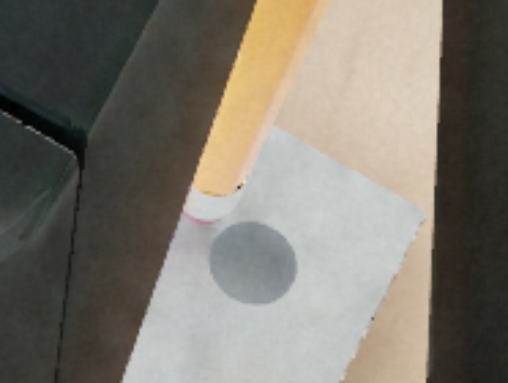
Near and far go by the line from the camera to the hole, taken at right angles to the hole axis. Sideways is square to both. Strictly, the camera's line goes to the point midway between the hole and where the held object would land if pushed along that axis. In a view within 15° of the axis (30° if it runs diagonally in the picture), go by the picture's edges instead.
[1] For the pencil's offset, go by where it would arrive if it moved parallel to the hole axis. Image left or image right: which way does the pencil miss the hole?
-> Image left
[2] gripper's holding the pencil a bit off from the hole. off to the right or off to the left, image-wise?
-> to the left
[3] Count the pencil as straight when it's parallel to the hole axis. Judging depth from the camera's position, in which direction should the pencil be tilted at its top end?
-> Away from the camera's position
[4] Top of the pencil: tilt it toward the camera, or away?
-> Away
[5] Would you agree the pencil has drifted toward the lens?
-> No
